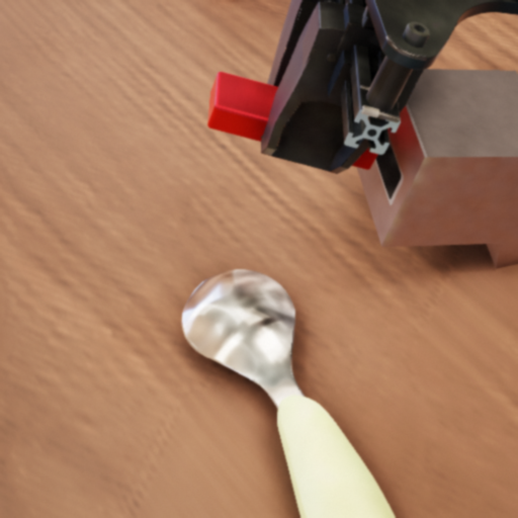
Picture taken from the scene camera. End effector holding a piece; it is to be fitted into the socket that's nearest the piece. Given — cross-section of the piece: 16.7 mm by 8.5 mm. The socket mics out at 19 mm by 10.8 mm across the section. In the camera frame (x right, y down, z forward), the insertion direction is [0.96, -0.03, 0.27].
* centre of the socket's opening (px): (387, 163)
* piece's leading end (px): (374, 142)
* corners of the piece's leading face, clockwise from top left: (378, 113), (381, 150), (370, 171), (367, 134)
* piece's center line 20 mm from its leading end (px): (309, 124)
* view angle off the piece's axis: 73.4°
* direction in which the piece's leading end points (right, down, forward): [0.95, 0.23, 0.21]
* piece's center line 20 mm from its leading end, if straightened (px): (308, 142)
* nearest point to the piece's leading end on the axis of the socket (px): (378, 163)
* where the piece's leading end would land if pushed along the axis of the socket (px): (382, 142)
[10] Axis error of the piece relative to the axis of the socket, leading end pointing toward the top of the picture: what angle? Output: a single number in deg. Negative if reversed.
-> -14.6
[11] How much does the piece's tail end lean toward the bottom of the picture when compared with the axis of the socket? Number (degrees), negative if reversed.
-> -14.6
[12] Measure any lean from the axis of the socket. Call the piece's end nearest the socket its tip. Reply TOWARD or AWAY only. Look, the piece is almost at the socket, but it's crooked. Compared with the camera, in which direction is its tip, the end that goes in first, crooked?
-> TOWARD
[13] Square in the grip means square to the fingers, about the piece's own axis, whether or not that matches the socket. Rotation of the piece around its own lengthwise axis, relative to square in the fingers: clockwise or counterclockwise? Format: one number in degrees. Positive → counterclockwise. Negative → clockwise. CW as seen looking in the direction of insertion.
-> -2.0
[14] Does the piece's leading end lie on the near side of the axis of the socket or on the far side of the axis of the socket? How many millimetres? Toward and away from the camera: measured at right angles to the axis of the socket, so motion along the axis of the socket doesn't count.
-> 3.3 mm to the far side
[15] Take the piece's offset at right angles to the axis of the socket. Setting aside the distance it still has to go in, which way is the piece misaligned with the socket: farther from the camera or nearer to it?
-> Farther
